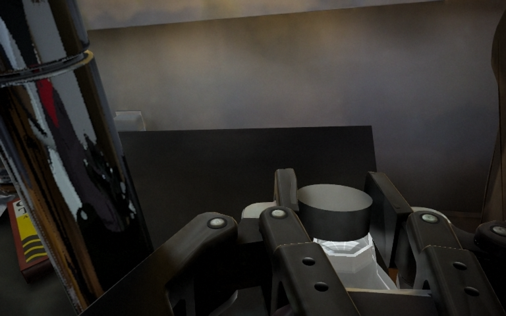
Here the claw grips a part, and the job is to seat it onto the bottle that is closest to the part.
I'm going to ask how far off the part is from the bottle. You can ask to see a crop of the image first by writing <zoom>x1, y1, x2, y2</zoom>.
<zoom>250, 160, 400, 310</zoom>
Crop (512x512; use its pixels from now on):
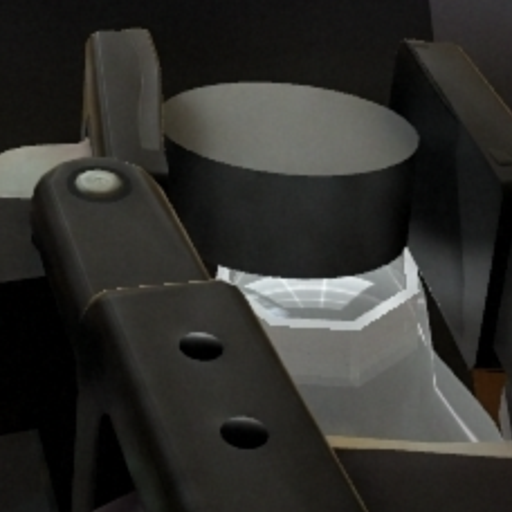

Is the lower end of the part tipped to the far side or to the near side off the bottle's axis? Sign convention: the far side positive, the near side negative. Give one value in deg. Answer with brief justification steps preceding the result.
If it were straight, the part would be seen about 51° from end-on
It's seen about 66° from end-on
Its top leans 66 - 51 = 15° to the far side, so its lower end points to the near side
Answer: -15

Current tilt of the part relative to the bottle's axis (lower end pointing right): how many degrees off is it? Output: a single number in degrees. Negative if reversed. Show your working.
Lower end at (277, 220)
10 mm back along its center line: (284, 140)
If it were straight, that would be at (275, 151)
The difference has a component of 9.1 px right
At about 8.89 px/mm, that's 9.1 / 8.89 = 1.0 mm
Its top leans asin(1.0 / 10) = 6° that way, so its lower end points left
Answer: -6
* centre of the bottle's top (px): (316, 260)
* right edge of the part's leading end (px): (407, 233)
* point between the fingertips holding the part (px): (267, 107)
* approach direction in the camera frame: [0.12, 0.87, 0.48]
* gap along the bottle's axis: 6.1 mm
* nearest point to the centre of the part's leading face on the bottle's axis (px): (315, 219)
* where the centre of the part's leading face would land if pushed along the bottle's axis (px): (279, 260)
